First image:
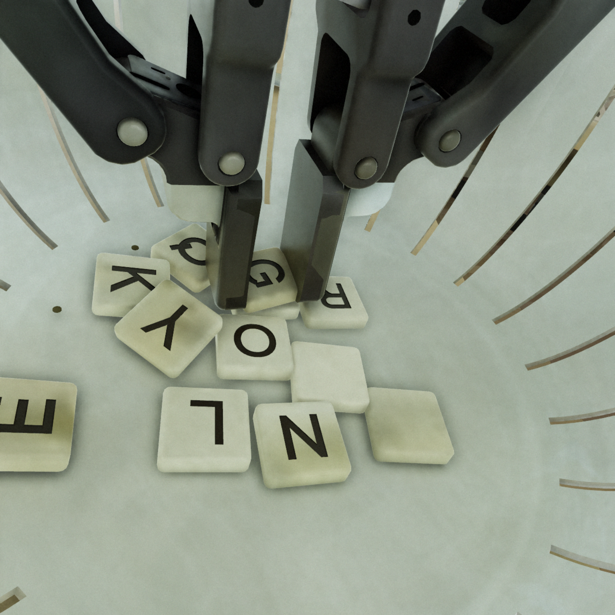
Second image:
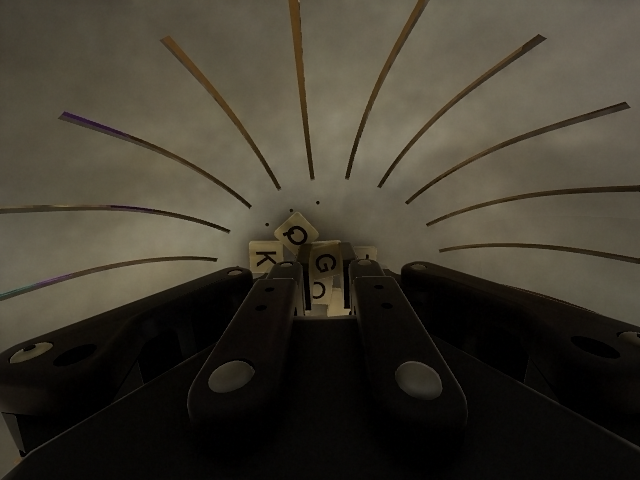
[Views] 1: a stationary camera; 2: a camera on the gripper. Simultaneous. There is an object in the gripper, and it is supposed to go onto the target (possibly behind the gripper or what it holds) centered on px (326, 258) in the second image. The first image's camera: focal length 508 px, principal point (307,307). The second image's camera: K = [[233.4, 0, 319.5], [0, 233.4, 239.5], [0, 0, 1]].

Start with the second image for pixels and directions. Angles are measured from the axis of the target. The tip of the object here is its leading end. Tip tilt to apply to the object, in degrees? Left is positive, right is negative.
+3.8°
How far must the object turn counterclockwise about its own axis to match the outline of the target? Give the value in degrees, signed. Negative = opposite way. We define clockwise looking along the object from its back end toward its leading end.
-11.9
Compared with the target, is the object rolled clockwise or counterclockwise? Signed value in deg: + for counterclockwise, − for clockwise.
11.9
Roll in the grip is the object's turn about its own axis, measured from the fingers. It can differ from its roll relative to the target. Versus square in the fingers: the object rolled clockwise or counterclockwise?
Counterclockwise
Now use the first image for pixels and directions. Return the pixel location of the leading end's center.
(261,284)
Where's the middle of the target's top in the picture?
(261,286)
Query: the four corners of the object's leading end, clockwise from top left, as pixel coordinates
(217,269), (276,257), (306,299), (245,315)
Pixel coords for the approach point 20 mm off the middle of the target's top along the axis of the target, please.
(275,229)
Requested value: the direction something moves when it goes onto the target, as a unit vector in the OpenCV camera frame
[-0.24, 0.72, 0.65]
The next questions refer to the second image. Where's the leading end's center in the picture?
(325,259)
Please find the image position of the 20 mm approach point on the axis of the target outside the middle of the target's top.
(329,270)
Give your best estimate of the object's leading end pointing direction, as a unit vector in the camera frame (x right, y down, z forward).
[0.01, -0.27, 0.96]
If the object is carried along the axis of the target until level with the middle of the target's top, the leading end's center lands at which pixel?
(325,258)
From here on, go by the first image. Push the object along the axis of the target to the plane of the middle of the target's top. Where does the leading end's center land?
(261,287)
